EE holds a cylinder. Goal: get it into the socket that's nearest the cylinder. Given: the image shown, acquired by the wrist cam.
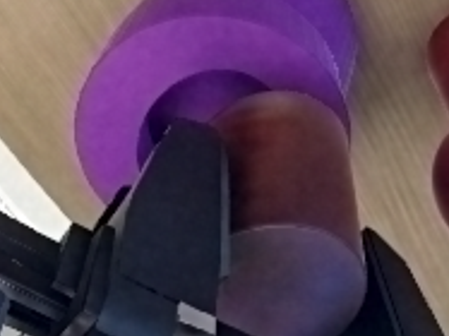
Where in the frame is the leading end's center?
(265, 167)
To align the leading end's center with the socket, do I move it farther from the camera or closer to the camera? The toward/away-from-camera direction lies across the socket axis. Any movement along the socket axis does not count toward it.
Farther
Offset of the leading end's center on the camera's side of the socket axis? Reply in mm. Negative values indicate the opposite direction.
3.8
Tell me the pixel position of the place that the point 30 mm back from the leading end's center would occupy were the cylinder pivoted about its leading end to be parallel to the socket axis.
(265, 255)
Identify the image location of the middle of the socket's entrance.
(210, 147)
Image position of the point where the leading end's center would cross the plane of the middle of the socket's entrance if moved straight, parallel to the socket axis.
(265, 137)
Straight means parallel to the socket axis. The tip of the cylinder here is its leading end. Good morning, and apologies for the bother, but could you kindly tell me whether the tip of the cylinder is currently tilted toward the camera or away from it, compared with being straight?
Toward
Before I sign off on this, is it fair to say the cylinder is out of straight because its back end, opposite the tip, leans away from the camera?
Yes
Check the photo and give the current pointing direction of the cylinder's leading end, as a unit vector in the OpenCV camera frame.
[-0.02, -0.60, 0.80]
